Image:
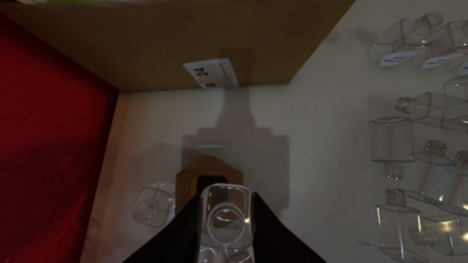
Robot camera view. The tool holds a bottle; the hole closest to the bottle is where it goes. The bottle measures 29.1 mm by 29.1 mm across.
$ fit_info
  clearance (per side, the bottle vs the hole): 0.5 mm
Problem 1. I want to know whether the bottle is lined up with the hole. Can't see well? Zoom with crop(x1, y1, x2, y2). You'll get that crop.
crop(160, 143, 280, 263)
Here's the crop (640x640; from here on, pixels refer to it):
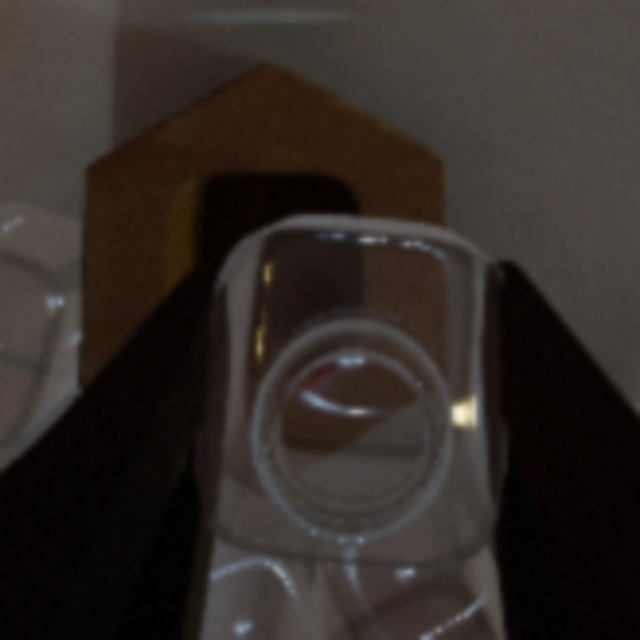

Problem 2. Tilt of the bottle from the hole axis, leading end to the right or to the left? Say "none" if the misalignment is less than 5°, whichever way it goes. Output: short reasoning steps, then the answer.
Leading end at [361, 331]
50 mm back along its center line: [354, 415]
If it were straight, that would be at [345, 470]
The difference has a component of 8.3 px to the right
At about 11.97 px/mm, that's 8.3 / 11.97 = 0.7 mm
Its rear end leans asin(0.7 / 50) = 1° that way, so its leading end points to the left
Answer: none

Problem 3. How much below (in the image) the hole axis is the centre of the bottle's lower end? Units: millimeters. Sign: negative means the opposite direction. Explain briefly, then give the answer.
Leading end at [361, 331], hole at [263, 273]
Gap along the axis ≈ 21.7 mm
Pushed straight in, it lands at [365, 298]
Its miss has a component of 25.6 px toward the bottom of the picture
Scale that way ≈ 6.83 px/mm
Offset = 25.6 / 6.83 = 3.7 mm
Answer: 3.7

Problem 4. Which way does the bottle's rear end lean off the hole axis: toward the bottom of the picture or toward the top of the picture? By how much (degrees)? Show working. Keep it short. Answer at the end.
Leading end at [361, 331]
50 mm back along its center line: [354, 415]
If it were straight, that would be at [345, 470]
The difference has a component of 53.7 px toward the top of the picture
At about 12.7 px/mm, that's 53.7 / 12.7 = 4.2 mm
Its rear end leans asin(4.2 / 50) = 5° that way, so its leading end points toward the bottom of the picture
Answer: Up, 5°

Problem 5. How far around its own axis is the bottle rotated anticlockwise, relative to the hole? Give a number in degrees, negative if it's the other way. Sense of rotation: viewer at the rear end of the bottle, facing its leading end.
-6

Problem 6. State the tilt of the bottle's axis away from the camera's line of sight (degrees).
8°
